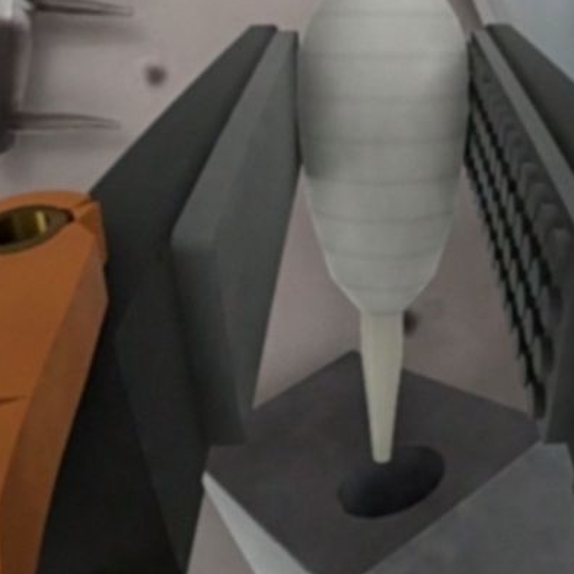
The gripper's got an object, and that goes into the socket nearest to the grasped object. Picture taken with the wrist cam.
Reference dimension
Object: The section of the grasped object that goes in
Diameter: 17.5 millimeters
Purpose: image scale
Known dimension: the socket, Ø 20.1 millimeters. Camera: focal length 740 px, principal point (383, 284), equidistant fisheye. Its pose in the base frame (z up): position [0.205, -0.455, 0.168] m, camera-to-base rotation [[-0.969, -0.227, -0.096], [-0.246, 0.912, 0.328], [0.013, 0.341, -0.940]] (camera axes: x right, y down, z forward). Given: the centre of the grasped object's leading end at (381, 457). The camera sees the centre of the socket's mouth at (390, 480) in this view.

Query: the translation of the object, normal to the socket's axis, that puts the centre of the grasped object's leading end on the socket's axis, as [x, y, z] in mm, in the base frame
[0.0, 0.0, 0.8]
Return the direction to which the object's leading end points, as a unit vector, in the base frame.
[-0.24, 0.97, -0.02]
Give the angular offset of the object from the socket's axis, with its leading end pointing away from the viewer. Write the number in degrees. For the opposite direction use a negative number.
5
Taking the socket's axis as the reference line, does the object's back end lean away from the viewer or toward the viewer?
toward
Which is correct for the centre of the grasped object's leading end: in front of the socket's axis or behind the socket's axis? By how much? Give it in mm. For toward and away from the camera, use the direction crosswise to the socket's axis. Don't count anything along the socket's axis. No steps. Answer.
behind, 1 mm
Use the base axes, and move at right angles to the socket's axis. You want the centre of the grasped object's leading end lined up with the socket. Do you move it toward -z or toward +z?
+z
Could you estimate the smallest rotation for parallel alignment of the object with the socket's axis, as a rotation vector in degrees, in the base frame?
[1, 1, 20]
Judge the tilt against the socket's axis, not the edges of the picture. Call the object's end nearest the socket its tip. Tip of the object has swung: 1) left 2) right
1
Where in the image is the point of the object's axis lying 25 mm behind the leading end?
(382, 325)
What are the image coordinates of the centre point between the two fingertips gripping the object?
(381, 97)
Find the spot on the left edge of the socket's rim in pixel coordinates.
(337, 502)
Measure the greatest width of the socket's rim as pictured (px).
115 px
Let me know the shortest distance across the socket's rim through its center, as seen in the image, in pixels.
62 px
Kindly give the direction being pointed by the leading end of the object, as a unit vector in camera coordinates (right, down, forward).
[0.00, 0.93, 0.36]
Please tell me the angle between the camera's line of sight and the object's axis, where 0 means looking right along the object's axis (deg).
56°
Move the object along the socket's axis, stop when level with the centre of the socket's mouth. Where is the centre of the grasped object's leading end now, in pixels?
(390, 477)
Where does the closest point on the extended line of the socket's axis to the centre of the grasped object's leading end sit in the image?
(382, 460)
